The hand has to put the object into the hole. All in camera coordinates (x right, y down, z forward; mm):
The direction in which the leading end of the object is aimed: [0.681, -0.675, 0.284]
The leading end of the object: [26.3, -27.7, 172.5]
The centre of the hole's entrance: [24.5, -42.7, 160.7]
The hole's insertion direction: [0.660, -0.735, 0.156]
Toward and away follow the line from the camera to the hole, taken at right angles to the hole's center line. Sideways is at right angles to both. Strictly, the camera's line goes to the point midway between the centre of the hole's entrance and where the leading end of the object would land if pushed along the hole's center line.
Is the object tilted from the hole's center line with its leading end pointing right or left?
right

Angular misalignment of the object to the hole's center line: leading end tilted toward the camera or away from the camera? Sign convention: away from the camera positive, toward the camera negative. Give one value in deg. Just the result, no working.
7

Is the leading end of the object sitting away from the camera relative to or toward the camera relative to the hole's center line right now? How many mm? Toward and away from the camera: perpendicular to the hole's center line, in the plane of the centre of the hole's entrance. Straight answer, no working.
away, 12.8 mm

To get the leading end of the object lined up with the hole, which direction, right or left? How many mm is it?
left, 11.7 mm
